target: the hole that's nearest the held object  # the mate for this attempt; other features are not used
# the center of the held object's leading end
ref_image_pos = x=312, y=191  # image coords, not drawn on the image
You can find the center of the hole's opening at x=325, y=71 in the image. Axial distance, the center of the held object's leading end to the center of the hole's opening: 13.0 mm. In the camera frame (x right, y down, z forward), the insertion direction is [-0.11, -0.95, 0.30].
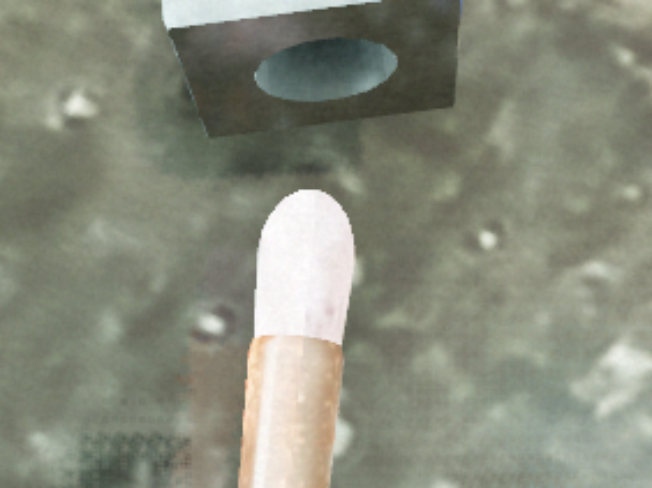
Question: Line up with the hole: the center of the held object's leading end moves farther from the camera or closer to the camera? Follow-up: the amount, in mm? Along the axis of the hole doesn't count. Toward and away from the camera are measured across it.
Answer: 0.6 mm farther
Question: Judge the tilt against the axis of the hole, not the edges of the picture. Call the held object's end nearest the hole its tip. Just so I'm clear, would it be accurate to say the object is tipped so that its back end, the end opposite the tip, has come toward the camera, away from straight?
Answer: No
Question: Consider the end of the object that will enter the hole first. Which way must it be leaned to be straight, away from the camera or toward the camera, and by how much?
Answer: Away from the camera, 2.2°
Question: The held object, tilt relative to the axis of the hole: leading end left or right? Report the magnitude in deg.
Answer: 11.6° right
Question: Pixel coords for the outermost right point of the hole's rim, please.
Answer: x=397, y=62
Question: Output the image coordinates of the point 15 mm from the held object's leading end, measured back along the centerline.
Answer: x=298, y=338
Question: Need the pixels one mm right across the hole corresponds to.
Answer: 9.8
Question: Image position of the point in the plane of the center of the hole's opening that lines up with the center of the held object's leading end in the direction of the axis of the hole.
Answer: x=298, y=71
